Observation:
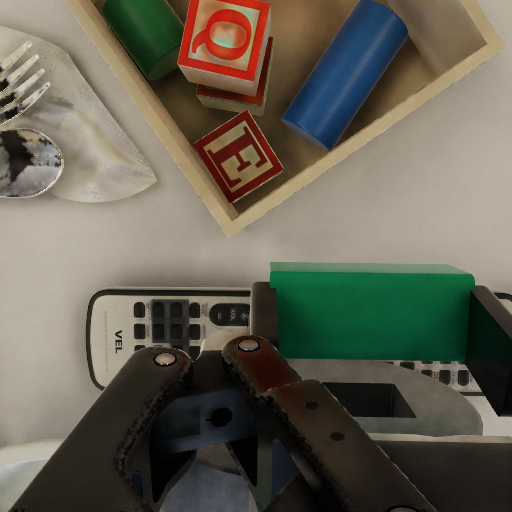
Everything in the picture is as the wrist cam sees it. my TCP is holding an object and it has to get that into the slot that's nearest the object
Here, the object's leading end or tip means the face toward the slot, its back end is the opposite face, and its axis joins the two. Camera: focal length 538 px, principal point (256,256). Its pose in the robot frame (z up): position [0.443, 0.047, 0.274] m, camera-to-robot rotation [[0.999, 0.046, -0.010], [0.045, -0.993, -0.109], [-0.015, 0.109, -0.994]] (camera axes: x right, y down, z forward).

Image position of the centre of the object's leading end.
(361,349)
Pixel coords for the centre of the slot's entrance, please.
(306,397)
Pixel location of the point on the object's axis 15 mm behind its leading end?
(363,303)
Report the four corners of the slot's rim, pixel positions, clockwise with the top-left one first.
(214,380), (394,383), (417,418), (204,413)
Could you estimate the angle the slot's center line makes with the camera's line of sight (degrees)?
69
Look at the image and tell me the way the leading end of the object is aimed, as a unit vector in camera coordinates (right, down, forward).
[-0.01, 0.99, 0.12]
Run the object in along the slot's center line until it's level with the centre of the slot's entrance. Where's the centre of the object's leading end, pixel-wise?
(359,399)
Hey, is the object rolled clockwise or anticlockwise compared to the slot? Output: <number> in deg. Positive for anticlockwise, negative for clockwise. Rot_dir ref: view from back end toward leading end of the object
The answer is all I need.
1
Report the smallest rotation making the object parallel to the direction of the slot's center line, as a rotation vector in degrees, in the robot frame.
[-1, 0, 0]
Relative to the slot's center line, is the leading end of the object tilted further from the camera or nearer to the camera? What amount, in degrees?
1° further
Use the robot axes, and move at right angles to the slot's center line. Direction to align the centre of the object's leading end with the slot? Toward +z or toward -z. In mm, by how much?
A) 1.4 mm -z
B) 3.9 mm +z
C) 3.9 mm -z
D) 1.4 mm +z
A
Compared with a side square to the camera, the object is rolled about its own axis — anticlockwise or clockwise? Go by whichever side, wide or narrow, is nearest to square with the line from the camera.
anticlockwise
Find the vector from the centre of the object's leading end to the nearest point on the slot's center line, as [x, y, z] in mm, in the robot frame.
[-17.1, -0.6, -1.4]
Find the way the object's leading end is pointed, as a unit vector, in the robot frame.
[0.03, -1.00, -0.01]
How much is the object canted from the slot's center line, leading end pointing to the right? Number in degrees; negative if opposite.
0
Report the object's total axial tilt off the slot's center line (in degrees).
1
